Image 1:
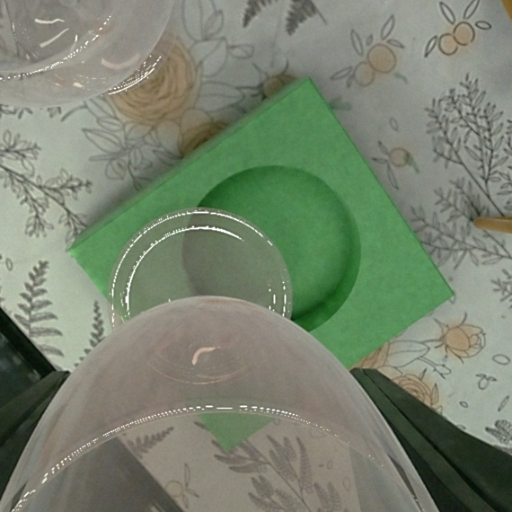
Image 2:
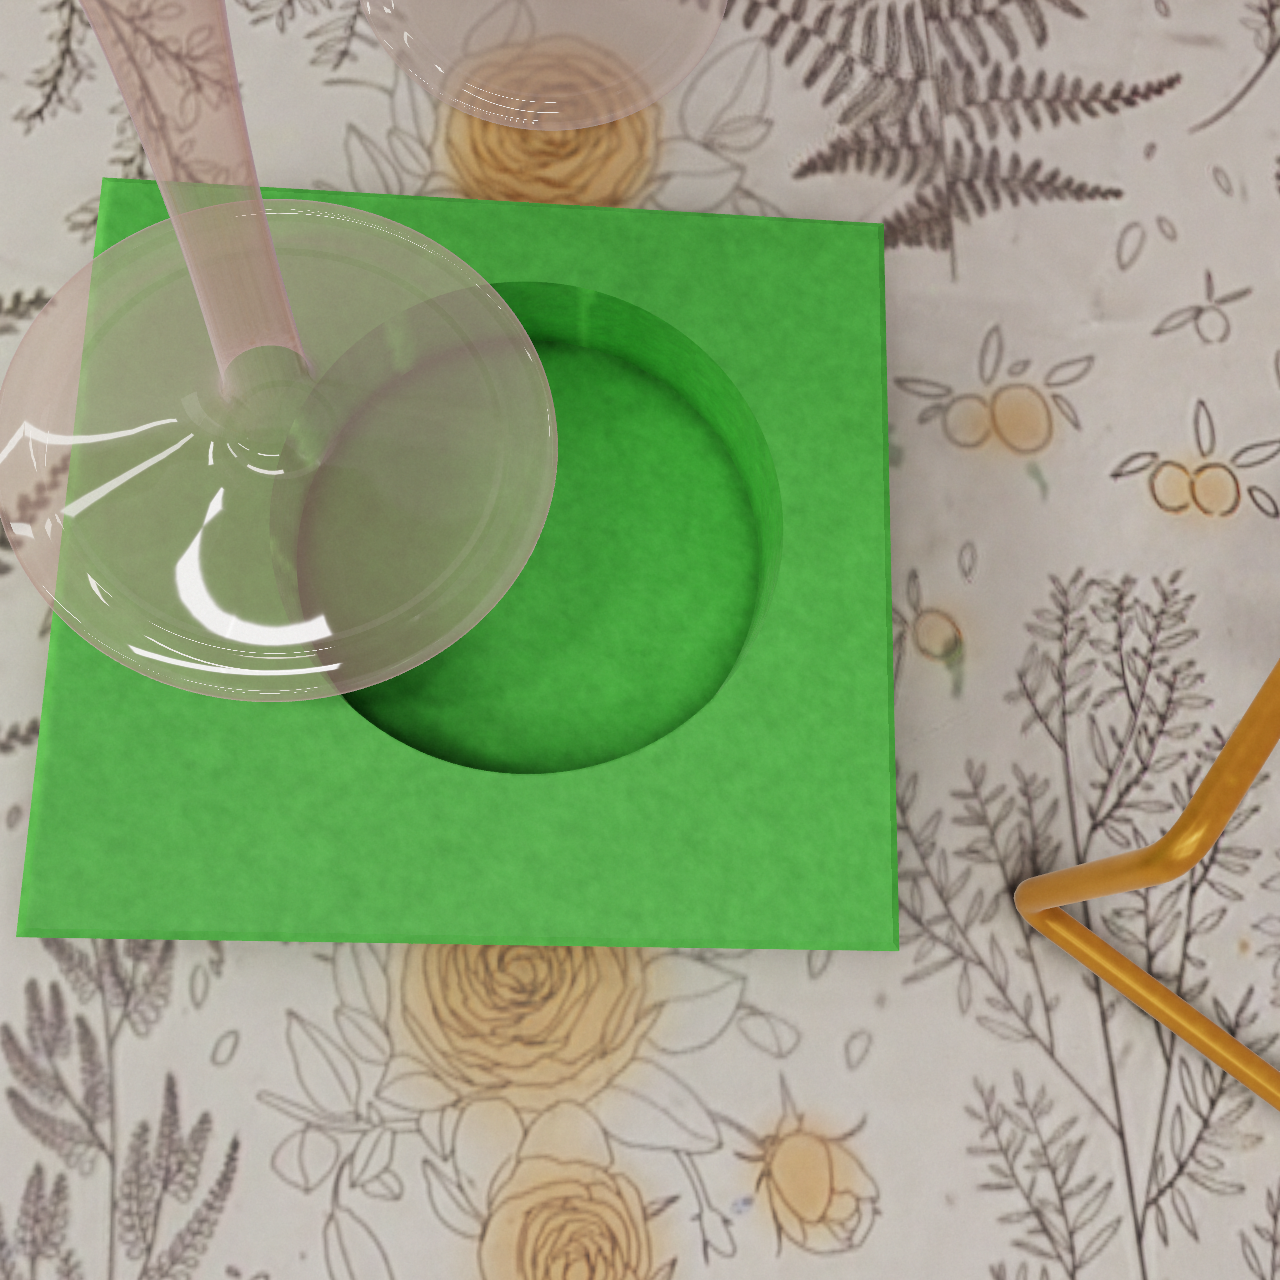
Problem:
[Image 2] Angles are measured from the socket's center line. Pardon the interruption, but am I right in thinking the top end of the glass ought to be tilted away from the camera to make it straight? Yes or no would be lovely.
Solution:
No
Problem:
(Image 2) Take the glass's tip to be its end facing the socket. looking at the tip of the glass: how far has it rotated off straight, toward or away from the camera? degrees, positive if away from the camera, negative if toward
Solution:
-5°
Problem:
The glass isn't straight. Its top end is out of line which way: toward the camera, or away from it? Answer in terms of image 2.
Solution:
away
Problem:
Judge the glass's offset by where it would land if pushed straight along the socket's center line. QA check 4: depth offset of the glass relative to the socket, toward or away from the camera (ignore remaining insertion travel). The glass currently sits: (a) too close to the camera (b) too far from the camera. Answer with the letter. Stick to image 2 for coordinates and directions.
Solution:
b
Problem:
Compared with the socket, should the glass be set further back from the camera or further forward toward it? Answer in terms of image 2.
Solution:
Further forward
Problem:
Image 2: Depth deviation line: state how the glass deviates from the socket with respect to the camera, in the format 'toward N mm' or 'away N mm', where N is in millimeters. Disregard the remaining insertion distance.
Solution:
away 15.2 mm
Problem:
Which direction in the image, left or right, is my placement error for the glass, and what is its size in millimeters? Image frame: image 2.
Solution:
Left, 28.0 mm
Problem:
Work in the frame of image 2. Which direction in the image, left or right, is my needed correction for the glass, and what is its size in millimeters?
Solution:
Right, 28.0 mm
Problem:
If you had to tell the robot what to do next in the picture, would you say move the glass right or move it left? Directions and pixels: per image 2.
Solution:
I'd say move it right.
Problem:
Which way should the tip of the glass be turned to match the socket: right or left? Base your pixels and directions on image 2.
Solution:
Right
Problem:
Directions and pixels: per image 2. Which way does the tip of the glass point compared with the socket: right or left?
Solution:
Left
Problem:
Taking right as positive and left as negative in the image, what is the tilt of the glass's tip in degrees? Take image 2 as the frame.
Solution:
-5°
